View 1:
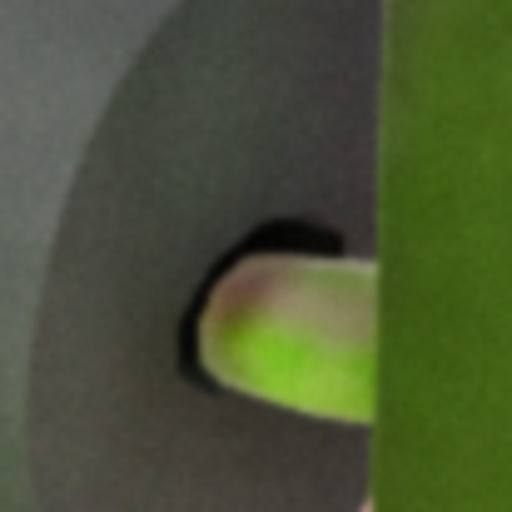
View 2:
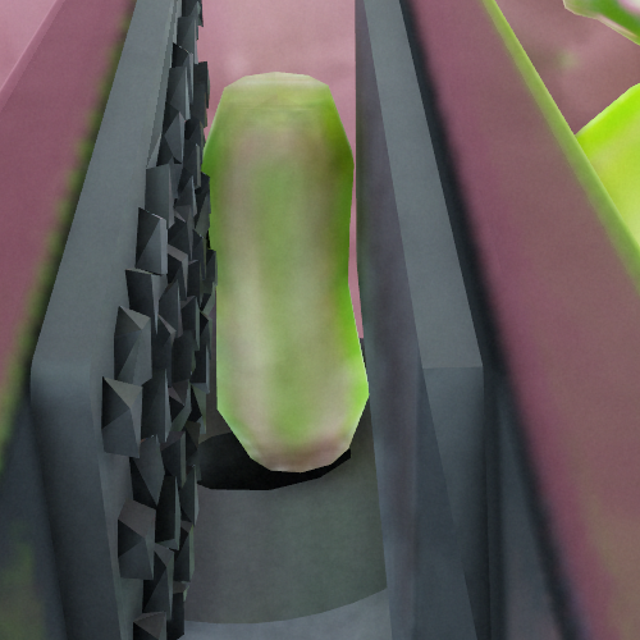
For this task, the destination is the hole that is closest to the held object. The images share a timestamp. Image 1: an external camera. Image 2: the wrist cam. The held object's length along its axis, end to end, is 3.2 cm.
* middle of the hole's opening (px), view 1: (263, 302)
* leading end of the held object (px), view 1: (248, 318)
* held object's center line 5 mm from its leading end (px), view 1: (339, 335)
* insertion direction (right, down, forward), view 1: [-0.89, -0.26, 0.38]
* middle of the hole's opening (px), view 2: (264, 456)
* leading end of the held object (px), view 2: (299, 445)
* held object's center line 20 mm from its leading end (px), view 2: (273, 239)
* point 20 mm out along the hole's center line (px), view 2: (233, 240)
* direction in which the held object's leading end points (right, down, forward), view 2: [0.08, 0.80, 0.59]
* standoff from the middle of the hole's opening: 0.11 cm
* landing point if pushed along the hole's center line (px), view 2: (300, 456)
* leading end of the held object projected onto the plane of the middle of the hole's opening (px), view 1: (228, 312)
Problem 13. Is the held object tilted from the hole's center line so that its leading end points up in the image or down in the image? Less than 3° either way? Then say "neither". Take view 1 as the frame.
down
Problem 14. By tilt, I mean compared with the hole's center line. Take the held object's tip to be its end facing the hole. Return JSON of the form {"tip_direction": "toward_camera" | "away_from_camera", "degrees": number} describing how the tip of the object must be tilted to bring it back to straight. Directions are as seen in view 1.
{"tip_direction": "toward_camera", "degrees": 2.5}
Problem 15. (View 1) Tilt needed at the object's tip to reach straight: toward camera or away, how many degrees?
Toward, 2.5°
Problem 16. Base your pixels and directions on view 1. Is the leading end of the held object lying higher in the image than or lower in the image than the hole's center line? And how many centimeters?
0.09 cm lower
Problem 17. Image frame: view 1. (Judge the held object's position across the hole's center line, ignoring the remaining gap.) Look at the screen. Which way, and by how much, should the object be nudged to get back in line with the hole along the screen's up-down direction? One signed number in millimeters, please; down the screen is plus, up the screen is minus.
-0.9 mm
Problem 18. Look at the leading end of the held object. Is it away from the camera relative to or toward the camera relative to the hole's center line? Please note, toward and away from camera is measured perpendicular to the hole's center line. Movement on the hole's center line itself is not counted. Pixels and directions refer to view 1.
toward
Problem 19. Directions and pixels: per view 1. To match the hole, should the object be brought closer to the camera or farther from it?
Farther
